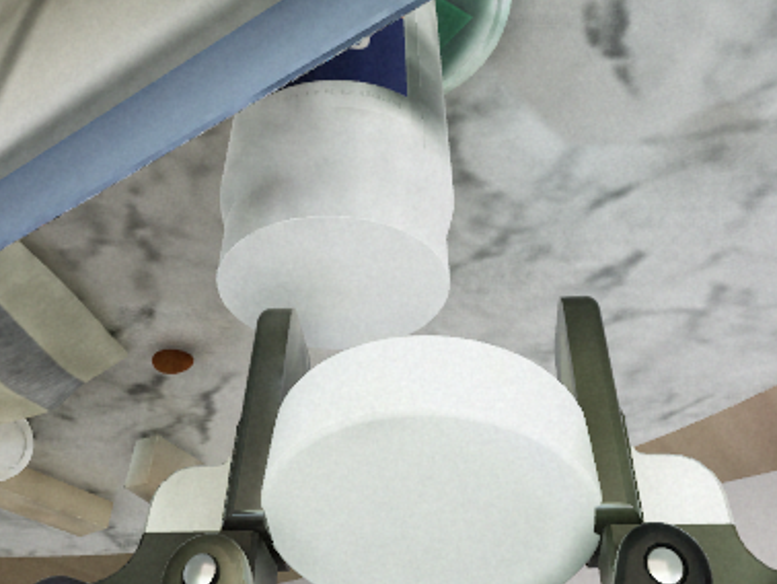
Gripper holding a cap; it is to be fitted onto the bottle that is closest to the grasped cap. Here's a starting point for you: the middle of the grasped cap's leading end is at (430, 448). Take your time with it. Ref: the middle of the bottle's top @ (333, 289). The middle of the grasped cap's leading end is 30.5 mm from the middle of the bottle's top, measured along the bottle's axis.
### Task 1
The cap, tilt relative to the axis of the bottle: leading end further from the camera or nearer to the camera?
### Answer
Further
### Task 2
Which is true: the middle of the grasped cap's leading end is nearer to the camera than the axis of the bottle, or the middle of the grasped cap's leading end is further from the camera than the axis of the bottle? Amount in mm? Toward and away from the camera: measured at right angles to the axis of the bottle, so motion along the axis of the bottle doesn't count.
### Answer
Nearer, 0.9 mm
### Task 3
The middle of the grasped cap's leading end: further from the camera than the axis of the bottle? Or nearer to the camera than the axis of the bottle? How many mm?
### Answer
Nearer, 0.9 mm
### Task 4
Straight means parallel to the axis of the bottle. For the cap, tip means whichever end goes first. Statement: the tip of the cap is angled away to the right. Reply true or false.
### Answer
true
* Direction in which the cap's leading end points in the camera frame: [0.06, -0.50, 0.86]
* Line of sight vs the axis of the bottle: 56 degrees
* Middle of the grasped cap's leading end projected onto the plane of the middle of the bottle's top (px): (421, 286)
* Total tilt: 14 degrees
